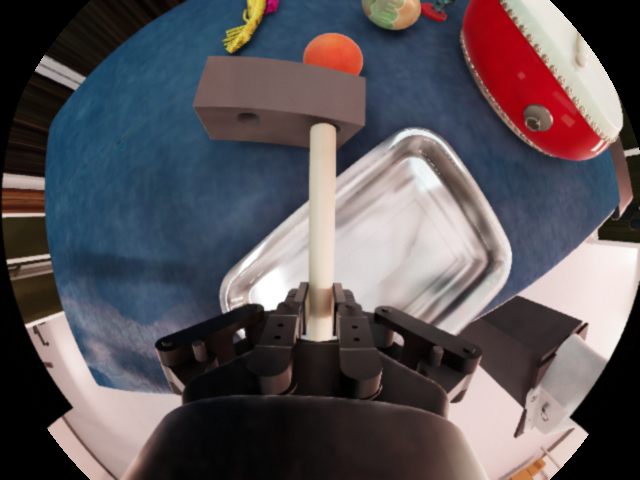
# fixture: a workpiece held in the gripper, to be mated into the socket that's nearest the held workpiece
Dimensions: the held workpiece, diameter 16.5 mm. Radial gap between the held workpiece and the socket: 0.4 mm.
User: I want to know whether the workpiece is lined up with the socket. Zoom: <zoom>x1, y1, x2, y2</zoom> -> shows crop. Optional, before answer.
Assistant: <zoom>250, 80, 390, 220</zoom>
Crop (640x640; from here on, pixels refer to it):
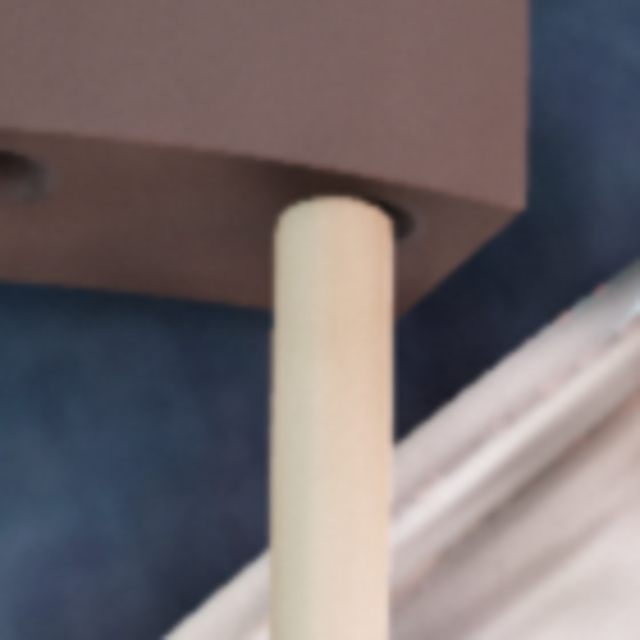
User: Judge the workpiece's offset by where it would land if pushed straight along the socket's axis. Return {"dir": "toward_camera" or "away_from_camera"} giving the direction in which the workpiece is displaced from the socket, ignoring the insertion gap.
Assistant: {"dir": "toward_camera"}
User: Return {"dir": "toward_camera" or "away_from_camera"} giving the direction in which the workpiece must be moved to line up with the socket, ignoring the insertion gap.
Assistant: {"dir": "away_from_camera"}
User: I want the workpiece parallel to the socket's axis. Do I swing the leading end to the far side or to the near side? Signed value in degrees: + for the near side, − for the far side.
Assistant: -5.5
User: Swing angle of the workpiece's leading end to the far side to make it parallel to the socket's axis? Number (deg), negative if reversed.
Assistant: +5.5
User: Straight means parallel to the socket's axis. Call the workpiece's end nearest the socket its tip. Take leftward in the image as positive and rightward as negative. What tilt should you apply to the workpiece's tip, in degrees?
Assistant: -3.5°
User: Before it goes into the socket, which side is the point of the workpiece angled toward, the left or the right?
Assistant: It's angled toward the left.
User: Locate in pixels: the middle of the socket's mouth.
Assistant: (358, 222)
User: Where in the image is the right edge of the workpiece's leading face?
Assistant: (386, 210)
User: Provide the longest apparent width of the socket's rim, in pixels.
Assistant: 115 px
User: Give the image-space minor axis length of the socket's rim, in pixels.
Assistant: 46 px
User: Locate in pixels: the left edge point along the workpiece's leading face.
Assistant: (282, 208)
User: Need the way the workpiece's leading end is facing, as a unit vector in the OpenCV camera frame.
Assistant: [0.01, -0.99, -0.16]
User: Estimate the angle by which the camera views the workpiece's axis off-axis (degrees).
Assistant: 70.3°
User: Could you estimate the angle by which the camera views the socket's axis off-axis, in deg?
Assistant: 65.4°
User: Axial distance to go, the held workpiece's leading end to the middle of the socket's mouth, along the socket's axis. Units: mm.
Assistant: 2.3 mm
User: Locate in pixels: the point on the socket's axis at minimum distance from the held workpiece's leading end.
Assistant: (357, 235)
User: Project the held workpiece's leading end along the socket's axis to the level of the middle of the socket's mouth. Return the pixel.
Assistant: (335, 194)
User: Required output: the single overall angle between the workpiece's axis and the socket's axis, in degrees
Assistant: 6.5°
